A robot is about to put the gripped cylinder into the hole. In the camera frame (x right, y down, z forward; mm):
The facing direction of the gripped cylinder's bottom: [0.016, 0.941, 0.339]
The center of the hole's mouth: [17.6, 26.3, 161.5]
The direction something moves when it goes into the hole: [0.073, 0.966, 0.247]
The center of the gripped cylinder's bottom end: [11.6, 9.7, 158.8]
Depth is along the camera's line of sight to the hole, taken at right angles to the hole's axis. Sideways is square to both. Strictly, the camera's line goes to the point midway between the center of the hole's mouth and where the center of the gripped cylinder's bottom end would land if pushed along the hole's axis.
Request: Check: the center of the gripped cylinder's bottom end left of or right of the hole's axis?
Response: left
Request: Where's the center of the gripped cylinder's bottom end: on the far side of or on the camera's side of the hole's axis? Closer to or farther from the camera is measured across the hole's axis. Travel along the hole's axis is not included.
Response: far side
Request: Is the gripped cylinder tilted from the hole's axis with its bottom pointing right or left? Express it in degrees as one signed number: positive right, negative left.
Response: -3.6
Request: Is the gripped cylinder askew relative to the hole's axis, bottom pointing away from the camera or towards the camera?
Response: away
